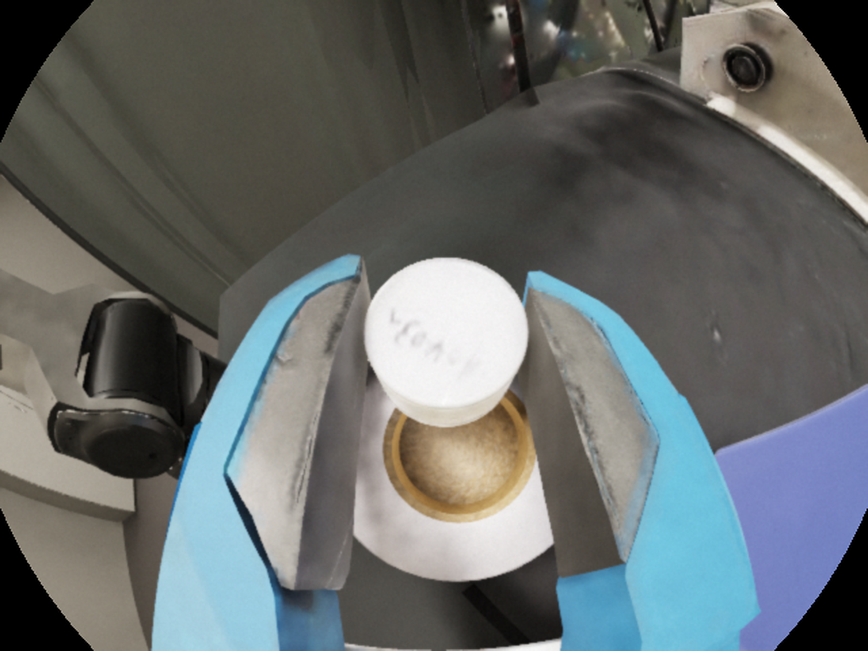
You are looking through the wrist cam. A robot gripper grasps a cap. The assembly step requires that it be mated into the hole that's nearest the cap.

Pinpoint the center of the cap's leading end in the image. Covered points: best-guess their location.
(445, 357)

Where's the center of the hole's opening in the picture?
(460, 448)

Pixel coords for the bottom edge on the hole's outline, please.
(460, 514)

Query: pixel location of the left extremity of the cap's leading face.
(377, 358)

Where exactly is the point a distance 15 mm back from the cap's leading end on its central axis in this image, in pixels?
(445, 338)

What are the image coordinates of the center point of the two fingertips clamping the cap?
(446, 294)

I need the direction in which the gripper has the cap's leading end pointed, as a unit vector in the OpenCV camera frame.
[0.03, 0.42, 0.91]

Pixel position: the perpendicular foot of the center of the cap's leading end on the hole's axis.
(461, 449)

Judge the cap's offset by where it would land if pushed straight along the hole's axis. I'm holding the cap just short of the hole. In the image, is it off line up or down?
up

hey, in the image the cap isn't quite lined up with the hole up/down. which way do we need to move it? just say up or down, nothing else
down

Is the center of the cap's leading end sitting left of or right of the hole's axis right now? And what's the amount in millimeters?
4.2 mm left

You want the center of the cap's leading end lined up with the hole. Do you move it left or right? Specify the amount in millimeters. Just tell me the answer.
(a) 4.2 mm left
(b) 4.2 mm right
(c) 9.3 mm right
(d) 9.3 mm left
b

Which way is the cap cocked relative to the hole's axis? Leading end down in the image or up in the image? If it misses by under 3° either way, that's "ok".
Down

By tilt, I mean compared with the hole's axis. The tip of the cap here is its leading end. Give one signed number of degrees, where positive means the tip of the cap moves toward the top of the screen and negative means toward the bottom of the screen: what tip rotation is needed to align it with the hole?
6

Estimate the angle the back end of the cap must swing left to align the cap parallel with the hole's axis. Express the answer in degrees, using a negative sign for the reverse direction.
1

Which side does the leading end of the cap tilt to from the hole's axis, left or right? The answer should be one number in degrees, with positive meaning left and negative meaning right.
1

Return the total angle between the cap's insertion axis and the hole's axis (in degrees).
6
